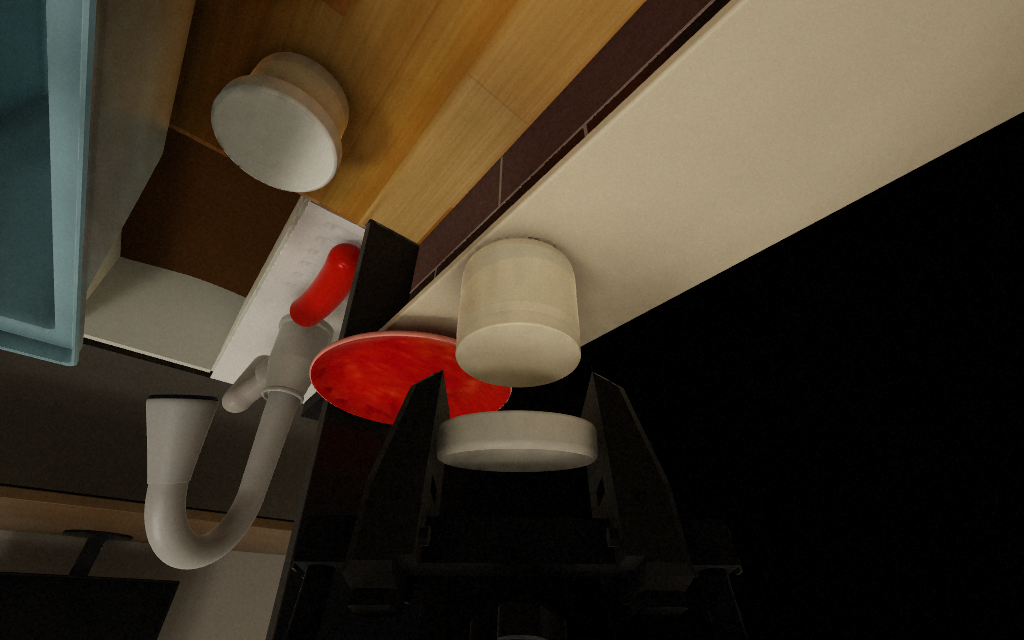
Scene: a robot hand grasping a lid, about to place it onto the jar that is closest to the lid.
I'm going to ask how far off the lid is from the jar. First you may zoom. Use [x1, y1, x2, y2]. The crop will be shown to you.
[430, 280, 640, 490]
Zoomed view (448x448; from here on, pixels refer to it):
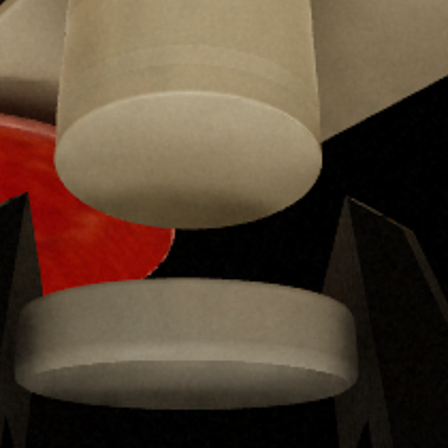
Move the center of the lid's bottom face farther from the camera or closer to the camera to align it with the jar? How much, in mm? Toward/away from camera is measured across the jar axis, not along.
Closer, 3 mm
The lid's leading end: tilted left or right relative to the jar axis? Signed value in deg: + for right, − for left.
0
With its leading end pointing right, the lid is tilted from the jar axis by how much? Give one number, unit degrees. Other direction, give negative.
0
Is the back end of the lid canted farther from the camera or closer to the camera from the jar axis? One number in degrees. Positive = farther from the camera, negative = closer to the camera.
+9
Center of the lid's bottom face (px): (185, 320)
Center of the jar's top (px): (187, 170)
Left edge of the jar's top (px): (53, 169)
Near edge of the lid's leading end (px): (186, 277)
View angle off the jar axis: 60°
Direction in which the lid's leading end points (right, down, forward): [0.01, -0.89, 0.45]
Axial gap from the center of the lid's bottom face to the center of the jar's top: 22 mm
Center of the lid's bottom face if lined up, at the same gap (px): (186, 312)
